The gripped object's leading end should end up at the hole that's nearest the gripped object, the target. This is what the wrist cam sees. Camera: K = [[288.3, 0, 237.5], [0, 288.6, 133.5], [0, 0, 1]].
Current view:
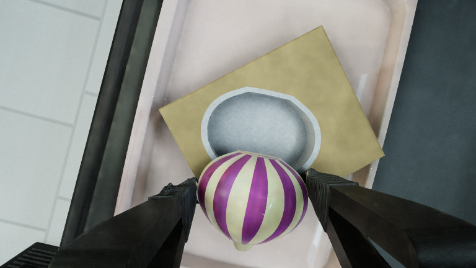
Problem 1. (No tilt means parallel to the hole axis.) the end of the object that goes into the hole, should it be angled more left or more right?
left
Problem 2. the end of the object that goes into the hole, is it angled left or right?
right
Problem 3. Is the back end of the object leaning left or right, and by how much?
Left, 3°
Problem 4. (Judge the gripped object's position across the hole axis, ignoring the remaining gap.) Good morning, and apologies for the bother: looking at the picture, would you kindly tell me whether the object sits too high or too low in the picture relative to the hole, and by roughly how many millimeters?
Too low, by 29.9 mm
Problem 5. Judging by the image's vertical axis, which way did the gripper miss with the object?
Down
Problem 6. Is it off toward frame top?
No
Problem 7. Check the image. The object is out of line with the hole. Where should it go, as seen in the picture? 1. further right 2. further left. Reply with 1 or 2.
1
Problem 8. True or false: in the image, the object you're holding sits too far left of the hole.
True
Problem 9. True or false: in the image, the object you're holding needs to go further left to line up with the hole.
False
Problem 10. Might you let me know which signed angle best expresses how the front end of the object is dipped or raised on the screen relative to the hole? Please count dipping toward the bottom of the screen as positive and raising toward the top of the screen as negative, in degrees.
+3°
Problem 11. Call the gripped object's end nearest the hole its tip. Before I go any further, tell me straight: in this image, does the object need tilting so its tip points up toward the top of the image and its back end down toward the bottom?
Yes
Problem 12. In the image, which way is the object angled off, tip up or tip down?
Tip down
